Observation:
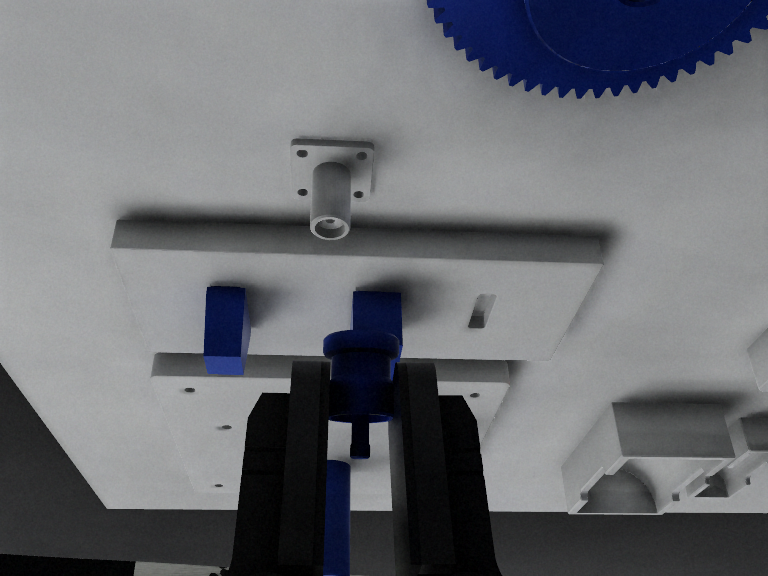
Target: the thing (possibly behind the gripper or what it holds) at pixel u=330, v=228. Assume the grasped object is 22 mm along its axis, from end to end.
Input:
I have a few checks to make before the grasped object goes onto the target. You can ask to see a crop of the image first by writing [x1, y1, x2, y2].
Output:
[210, 190, 570, 550]
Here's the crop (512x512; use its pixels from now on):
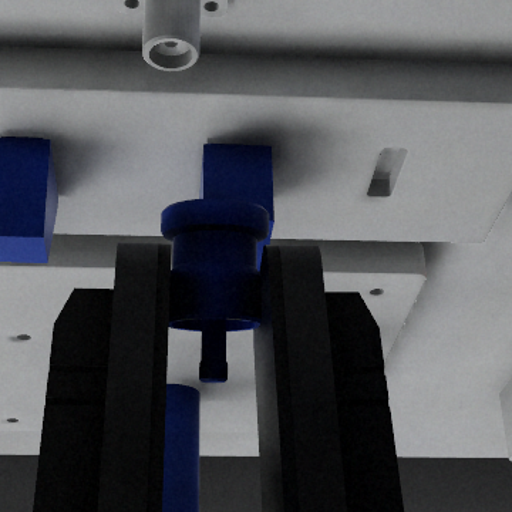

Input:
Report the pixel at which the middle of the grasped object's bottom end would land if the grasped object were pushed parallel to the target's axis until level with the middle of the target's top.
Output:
(215, 68)

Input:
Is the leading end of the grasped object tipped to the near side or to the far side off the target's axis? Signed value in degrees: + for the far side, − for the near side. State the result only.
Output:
-15

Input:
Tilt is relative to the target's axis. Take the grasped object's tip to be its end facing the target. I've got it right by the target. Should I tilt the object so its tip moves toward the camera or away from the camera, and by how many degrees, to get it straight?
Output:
Tip away from the camera, 15°

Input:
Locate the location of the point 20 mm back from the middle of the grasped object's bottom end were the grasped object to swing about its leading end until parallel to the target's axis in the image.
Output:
(215, 351)

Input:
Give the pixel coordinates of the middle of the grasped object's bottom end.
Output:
(215, 211)

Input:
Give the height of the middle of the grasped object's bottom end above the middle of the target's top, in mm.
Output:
24 mm

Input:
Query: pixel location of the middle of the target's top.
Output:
(170, 55)

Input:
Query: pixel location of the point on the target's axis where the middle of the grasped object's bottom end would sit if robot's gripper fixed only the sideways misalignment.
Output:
(167, 199)

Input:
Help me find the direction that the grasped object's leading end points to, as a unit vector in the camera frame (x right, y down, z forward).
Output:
[0.00, -0.95, 0.31]

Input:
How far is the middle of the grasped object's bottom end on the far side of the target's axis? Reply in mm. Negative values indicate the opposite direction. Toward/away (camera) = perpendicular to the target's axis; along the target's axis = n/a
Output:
3

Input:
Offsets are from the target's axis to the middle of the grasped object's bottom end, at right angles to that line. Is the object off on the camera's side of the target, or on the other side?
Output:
the other side
